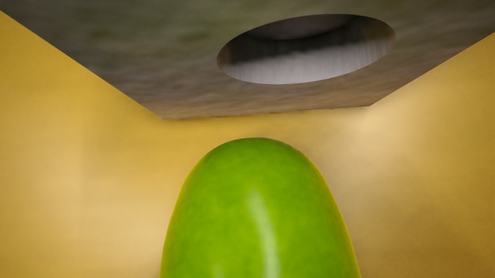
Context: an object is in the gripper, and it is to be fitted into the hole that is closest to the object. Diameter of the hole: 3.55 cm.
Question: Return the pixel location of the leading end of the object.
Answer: [250, 141]
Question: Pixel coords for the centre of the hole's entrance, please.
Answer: [301, 58]
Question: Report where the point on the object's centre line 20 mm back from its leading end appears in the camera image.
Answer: [256, 240]
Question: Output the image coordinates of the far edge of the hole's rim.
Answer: [297, 83]
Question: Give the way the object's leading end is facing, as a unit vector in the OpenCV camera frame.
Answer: [-0.06, -0.97, 0.21]
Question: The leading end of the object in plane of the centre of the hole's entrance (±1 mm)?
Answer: no
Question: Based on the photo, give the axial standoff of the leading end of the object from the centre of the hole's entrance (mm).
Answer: 16 mm
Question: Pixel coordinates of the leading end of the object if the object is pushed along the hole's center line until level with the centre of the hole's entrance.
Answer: [245, 66]
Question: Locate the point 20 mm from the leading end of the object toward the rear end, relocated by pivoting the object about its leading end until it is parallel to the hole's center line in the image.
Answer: [257, 239]
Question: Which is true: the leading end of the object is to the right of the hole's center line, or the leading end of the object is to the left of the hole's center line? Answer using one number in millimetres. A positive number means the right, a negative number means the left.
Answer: -12
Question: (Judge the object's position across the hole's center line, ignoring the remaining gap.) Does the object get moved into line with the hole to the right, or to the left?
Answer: right
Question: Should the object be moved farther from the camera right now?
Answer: No
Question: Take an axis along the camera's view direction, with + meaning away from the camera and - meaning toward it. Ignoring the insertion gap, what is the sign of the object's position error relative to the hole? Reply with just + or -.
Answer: +
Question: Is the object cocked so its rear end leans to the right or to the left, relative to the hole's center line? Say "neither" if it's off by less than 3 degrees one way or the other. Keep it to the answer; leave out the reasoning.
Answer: neither
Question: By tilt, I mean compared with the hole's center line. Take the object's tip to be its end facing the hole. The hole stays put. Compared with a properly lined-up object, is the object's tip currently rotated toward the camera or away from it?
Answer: The tip is rotated 5° away from the camera.
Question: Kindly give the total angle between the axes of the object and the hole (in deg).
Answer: 5 degrees
